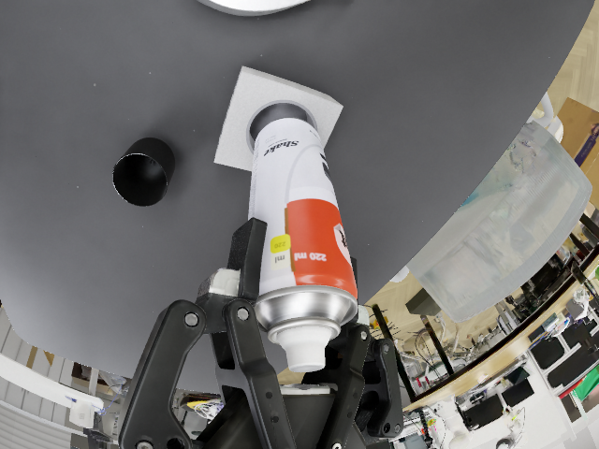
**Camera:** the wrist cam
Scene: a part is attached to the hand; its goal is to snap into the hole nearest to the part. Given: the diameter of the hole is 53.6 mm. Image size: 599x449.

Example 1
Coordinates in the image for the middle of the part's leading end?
(287, 145)

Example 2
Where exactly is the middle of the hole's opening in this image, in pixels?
(282, 134)

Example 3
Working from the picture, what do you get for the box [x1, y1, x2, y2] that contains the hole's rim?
[249, 102, 314, 164]

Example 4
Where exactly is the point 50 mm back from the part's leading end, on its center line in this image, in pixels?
(291, 185)

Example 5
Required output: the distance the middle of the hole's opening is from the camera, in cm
22.7 cm

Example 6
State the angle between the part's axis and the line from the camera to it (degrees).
31 deg

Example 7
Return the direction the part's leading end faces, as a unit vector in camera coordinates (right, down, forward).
[-0.08, -0.74, 0.67]

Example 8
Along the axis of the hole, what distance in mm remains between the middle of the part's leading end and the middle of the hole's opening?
7 mm

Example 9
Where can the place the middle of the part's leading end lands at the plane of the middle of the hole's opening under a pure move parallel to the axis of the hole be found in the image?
(286, 142)

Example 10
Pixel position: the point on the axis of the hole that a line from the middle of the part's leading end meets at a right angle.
(283, 137)

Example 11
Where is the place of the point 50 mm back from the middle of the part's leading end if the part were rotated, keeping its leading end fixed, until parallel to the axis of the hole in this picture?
(299, 174)

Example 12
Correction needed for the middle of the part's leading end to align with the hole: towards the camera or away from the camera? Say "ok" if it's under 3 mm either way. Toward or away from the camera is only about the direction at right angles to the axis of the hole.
Towards

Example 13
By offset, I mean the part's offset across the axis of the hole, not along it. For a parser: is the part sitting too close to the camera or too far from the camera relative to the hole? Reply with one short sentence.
It is too far from the camera.

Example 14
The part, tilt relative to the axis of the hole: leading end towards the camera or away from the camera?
Towards

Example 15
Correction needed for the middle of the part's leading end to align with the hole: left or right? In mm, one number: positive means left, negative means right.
1

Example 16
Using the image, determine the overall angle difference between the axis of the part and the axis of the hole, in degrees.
11 deg
